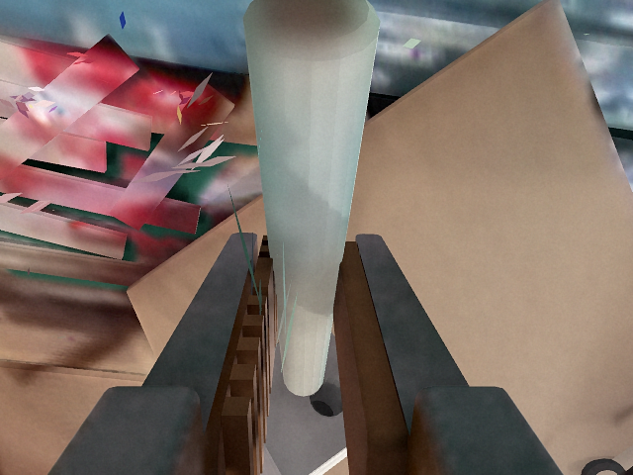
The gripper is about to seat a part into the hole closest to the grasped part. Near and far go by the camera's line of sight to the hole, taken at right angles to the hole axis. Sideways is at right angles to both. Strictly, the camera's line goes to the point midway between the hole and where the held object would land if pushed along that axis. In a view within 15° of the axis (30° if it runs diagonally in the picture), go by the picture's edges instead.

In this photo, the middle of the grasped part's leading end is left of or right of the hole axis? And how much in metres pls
left, 0.008 m

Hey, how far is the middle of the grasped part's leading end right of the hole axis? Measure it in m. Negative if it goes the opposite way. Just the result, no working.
-0.008

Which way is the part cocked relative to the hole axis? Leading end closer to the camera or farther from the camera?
farther

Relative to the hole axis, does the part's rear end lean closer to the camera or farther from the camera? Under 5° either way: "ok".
closer

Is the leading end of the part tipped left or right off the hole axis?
right

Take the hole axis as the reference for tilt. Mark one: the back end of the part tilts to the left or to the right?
left

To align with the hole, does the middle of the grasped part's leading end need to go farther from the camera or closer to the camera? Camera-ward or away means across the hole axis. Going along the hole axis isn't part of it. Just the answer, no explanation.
farther

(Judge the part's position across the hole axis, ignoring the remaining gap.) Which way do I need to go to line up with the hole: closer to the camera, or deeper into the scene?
Deeper into the scene.
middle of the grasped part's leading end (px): [303, 376]
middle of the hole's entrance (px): [328, 396]
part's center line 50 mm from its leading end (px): [305, 289]
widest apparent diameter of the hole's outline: 40 px
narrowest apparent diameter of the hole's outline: 37 px
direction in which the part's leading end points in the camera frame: [-0.03, 0.55, 0.84]
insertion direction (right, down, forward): [-0.14, 0.61, 0.78]
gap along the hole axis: 0.015 m
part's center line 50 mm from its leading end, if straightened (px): [338, 271]
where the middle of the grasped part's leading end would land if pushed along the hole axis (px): [297, 395]
